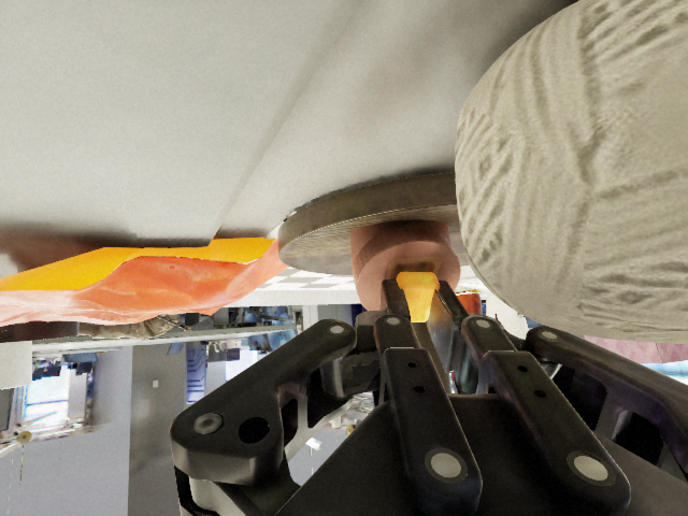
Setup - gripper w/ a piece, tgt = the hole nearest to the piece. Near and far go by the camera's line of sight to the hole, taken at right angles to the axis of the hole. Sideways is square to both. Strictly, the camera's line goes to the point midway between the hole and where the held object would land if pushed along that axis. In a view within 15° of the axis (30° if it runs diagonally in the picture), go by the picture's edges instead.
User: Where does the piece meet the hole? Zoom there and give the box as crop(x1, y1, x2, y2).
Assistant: crop(370, 220, 480, 330)
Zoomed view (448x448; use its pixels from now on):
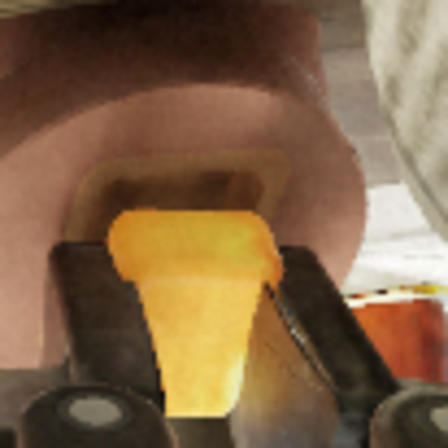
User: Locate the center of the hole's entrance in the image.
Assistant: (159, 257)
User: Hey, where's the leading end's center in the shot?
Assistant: (169, 279)
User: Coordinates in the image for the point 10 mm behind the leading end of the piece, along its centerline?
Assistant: (182, 340)
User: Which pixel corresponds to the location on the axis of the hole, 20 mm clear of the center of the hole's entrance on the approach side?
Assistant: (212, 393)
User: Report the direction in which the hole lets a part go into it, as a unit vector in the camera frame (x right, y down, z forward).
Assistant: [-0.13, -0.62, 0.77]
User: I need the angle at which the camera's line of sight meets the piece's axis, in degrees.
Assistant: 39
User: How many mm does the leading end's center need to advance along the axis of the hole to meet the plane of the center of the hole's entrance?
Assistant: 3.6 mm
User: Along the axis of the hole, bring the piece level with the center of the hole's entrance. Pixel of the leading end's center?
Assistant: (160, 256)
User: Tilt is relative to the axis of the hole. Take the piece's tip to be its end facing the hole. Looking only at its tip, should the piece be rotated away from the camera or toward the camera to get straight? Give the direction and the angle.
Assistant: Toward the camera, 8°
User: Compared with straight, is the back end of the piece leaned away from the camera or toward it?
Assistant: Toward the camera
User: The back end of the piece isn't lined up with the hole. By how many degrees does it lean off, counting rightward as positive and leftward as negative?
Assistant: -6°
